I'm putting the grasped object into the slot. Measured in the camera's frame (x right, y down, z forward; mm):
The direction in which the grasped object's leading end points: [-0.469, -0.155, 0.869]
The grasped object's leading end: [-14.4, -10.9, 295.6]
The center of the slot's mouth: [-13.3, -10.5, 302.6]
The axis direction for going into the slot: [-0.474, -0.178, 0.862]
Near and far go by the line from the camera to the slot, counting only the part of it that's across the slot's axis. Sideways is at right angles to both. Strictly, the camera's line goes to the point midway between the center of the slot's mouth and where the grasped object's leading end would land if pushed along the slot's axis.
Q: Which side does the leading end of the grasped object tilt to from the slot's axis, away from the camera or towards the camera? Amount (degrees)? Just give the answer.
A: 1 degree away
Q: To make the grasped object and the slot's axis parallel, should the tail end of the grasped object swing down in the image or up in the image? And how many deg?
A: 1 degree down
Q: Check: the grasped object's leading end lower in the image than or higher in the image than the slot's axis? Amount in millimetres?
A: 0.2 mm higher
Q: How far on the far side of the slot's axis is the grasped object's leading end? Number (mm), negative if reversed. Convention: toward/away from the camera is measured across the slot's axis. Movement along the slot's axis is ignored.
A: -4.6
